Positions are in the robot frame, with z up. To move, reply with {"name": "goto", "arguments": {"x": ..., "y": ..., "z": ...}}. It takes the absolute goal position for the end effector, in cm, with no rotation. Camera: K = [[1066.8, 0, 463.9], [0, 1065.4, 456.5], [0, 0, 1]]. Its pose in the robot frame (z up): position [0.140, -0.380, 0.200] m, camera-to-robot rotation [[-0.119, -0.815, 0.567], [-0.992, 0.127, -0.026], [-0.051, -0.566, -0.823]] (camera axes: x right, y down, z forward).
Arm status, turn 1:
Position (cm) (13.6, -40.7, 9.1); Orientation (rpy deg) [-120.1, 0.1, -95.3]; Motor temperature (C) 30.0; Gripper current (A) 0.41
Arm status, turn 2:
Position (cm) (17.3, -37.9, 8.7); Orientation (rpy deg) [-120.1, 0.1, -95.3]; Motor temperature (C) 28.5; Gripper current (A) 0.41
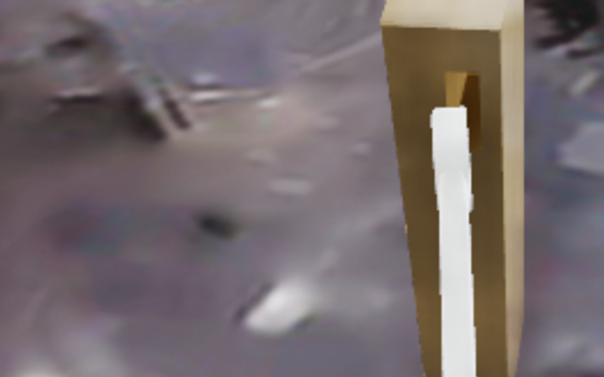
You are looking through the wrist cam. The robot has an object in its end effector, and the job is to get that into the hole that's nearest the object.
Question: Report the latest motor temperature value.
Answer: 28.5 C
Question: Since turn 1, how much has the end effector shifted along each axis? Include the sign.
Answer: (3.7, 2.8, -0.4)
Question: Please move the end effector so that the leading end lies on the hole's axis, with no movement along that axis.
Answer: {"name": "goto", "arguments": {"x": 17.3, "y": -37.9, "z": 8.1}}
